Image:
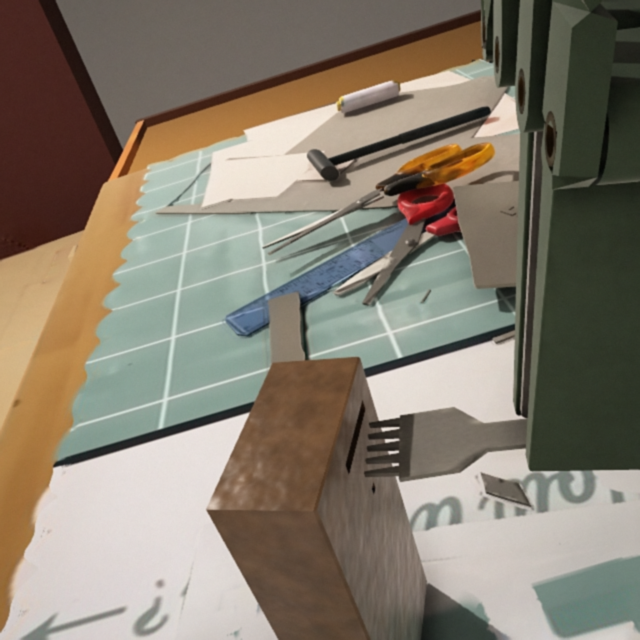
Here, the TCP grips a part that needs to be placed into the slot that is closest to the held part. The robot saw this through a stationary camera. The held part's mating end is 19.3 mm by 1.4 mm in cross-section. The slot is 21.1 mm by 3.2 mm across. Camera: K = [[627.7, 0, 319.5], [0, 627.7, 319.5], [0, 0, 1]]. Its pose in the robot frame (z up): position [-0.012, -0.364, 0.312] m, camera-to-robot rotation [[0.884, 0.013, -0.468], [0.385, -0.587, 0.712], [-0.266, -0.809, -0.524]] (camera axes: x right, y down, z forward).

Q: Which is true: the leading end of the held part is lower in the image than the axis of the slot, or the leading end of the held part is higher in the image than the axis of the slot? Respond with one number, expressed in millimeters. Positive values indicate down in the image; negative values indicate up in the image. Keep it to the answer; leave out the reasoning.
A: 3
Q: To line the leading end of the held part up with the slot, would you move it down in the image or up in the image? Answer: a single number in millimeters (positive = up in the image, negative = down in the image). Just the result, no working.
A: 3
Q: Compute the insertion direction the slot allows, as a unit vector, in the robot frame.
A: [-0.99, -0.17, 0.00]
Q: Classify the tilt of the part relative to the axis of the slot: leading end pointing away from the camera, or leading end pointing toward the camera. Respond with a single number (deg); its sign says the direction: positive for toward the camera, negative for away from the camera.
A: 6
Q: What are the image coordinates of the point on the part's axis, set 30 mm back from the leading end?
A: (497, 435)
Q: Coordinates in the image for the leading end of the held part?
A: (365, 449)
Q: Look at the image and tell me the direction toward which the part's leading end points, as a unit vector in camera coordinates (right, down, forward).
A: [-0.96, 0.15, 0.23]
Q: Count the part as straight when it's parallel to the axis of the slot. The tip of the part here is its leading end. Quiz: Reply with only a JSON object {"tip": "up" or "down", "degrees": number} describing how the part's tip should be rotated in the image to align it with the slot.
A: {"tip": "up", "degrees": 5}
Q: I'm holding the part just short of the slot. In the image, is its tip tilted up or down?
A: Down
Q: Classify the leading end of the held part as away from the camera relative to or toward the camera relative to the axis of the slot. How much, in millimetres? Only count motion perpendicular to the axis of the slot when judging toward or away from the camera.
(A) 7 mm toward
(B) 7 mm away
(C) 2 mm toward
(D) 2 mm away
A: D
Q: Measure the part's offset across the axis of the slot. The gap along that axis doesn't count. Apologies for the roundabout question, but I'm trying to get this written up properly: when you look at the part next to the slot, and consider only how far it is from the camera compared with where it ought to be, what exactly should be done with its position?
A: Move it closer to the camera
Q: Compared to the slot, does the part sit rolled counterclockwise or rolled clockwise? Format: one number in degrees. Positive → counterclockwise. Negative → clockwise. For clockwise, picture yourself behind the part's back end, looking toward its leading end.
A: 3
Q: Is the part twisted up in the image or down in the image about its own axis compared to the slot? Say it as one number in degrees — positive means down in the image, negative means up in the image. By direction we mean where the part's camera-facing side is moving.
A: 3
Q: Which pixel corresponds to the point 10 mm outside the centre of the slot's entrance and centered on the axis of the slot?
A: (398, 434)
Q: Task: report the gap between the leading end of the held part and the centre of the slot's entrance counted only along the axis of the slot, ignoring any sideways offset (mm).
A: 2 mm
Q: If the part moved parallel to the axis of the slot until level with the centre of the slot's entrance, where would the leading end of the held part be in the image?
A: (359, 449)
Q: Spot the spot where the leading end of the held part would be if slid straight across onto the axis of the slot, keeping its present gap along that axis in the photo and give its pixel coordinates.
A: (362, 435)
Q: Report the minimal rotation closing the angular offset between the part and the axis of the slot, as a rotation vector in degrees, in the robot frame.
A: [0, -1, -7]
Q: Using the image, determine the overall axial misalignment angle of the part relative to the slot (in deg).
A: 8 degrees
